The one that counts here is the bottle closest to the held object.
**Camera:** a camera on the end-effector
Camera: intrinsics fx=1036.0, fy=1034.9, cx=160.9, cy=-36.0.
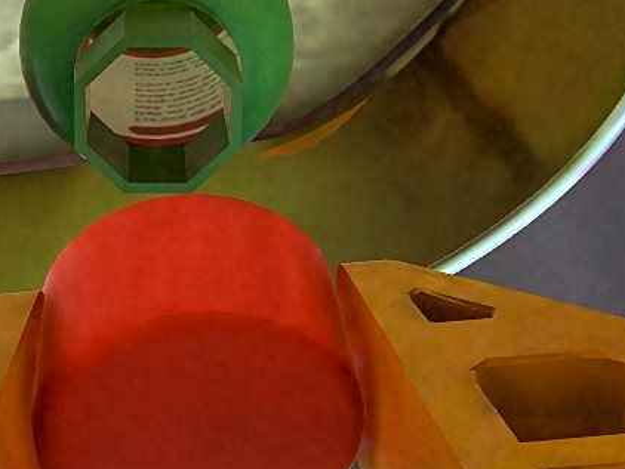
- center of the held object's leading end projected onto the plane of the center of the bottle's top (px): (175, 154)
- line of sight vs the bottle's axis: 23°
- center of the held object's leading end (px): (188, 307)
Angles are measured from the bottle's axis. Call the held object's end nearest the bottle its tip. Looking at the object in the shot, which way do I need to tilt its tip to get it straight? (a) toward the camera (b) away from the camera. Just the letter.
b
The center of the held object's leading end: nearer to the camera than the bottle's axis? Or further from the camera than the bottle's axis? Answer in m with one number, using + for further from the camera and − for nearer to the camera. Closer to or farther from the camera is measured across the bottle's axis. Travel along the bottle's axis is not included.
0.0051
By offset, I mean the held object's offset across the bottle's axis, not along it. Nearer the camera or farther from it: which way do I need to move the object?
Nearer the camera.
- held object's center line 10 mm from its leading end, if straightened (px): (193, 376)
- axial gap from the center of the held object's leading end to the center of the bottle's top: 0.0335 m
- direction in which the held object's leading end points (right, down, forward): [-0.04, -0.44, 0.90]
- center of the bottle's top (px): (157, 117)
